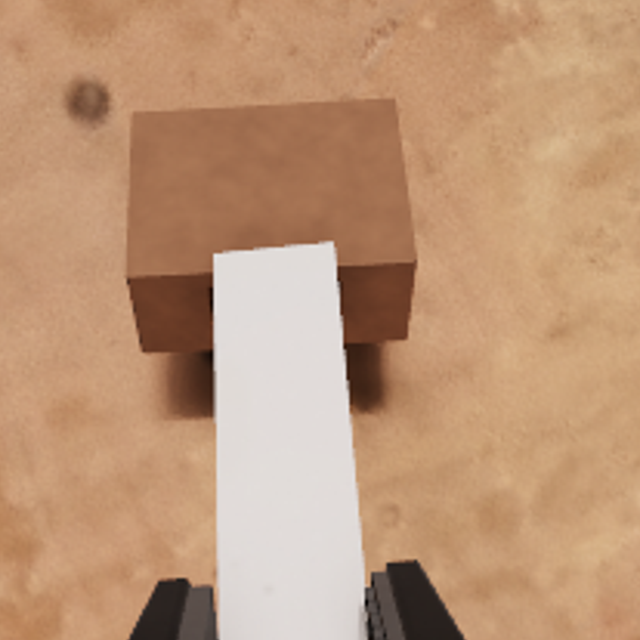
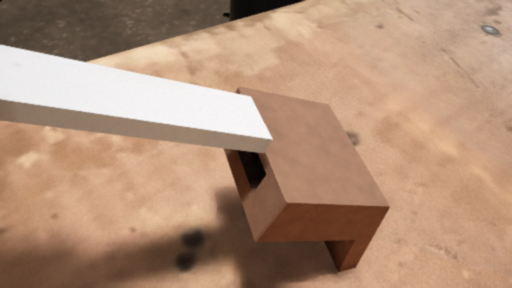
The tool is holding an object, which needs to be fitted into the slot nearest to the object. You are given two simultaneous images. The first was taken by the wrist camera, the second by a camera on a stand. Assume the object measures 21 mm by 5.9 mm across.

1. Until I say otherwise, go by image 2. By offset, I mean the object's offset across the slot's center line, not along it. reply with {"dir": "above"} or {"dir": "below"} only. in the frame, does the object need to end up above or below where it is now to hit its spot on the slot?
{"dir": "below"}

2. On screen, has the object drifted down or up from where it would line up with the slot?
Up

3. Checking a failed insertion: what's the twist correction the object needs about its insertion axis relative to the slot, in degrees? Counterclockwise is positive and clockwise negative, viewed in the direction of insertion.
-3°

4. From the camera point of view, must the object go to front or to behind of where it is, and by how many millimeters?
To behind, 10.3 mm
